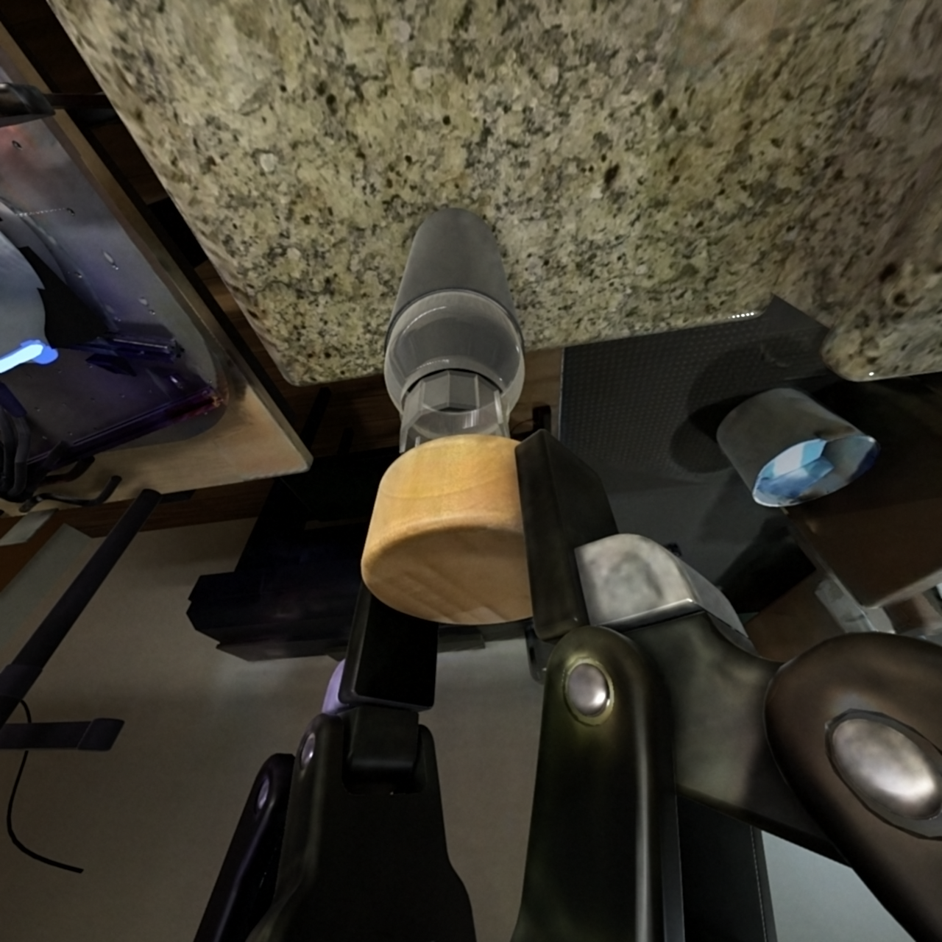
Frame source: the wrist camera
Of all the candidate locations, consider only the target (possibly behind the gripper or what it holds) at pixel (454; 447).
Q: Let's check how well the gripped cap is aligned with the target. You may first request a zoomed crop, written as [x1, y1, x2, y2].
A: [270, 200, 690, 620]
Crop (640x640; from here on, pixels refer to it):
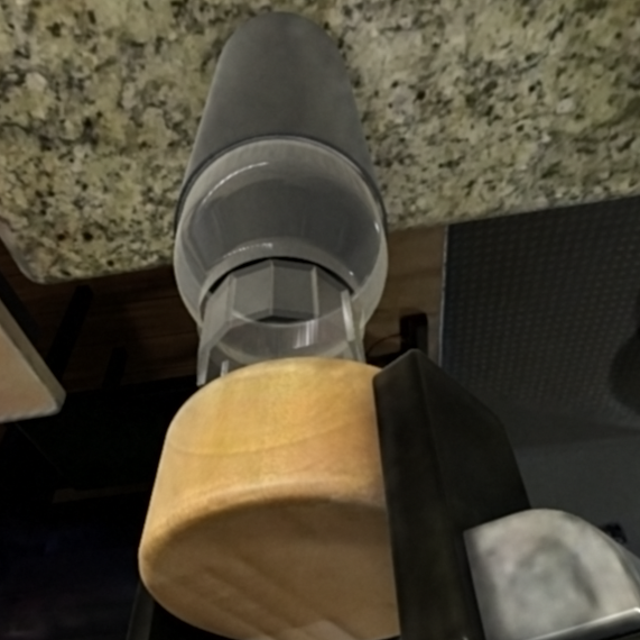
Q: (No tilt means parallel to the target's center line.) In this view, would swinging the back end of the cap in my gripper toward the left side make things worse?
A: Yes
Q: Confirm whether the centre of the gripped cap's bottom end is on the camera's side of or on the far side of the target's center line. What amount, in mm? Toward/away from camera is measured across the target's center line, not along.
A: 18.6 mm to the camera's side
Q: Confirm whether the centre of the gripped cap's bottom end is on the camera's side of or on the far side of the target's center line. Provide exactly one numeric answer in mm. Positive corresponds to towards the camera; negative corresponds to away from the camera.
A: 18.6
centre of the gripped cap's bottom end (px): (309, 462)
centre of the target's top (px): (280, 378)
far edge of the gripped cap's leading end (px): (307, 536)
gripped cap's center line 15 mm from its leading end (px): (309, 538)
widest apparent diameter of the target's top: 169 px
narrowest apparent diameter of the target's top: 123 px
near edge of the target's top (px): (278, 308)
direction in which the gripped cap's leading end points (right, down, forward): [0.00, -0.72, 0.69]
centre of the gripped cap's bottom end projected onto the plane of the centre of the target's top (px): (302, 318)
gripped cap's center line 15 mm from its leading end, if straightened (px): (312, 540)
